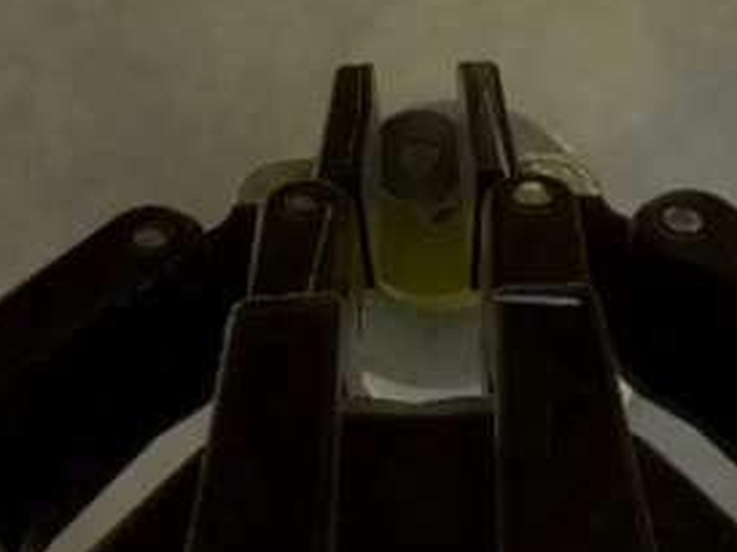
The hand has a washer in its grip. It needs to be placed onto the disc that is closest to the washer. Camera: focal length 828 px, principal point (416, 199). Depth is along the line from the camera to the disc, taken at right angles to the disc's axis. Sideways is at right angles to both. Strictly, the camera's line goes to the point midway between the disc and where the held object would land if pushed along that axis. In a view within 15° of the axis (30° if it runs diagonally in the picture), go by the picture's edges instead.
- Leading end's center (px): (419, 159)
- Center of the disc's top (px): (436, 204)
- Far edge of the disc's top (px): (401, 131)
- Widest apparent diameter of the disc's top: 188 px
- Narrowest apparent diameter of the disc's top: 170 px
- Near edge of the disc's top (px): (475, 285)
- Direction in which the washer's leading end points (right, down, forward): [0.02, 0.34, 0.94]
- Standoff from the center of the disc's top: 7 mm
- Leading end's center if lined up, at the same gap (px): (429, 189)
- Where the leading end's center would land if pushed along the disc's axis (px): (426, 175)
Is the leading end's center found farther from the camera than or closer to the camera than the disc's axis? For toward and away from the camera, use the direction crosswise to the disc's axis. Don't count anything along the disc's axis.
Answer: Farther
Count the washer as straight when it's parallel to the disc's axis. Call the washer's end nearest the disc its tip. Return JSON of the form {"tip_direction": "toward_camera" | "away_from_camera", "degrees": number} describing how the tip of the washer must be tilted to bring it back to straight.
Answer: {"tip_direction": "toward_camera", "degrees": 8}
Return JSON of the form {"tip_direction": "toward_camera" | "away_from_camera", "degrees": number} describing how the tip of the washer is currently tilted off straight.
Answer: {"tip_direction": "away_from_camera", "degrees": 8}
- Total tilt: 11 degrees
